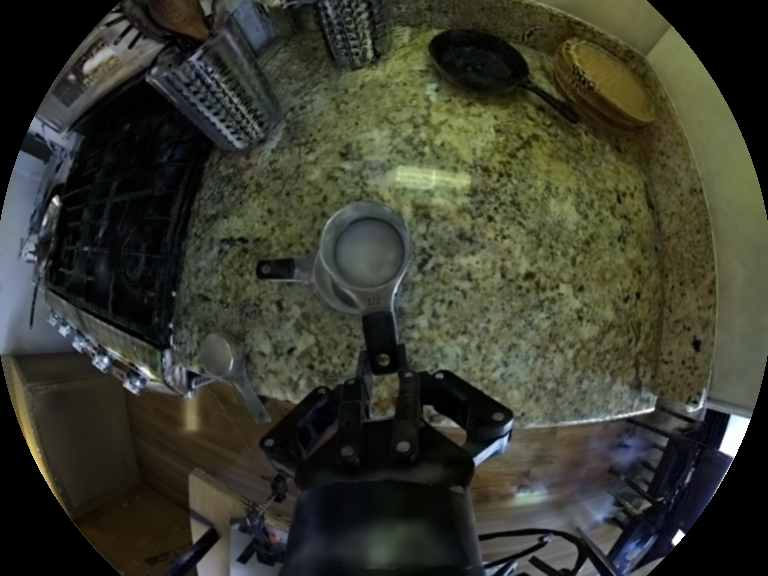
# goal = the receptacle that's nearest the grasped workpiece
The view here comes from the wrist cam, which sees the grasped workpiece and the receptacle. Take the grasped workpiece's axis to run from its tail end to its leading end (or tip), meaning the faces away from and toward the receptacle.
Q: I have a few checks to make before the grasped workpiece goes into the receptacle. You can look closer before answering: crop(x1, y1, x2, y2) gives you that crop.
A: crop(290, 150, 520, 380)
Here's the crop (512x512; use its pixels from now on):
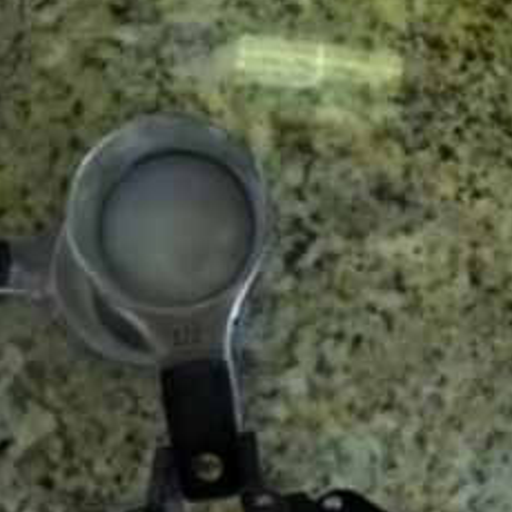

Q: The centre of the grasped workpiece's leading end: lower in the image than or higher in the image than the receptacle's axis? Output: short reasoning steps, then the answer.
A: Leading end at (175, 227), receptacle at (150, 263)
Gap along the axis ≈ 10.5 mm
Pushed straight in, it lands at (178, 232)
Its miss has a component of 30.2 px up in the image
Scale that way ≈ 2.38 px/mm
Offset = 30.2 / 2.38 = 12.7 mm
Answer: Higher
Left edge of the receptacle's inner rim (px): (53, 265)
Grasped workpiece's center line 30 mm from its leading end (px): (168, 214)
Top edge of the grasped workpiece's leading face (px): (176, 149)
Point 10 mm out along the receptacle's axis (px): (146, 259)
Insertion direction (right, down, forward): [0.06, 0.08, 0.99]
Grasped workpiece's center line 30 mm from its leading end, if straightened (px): (165, 209)
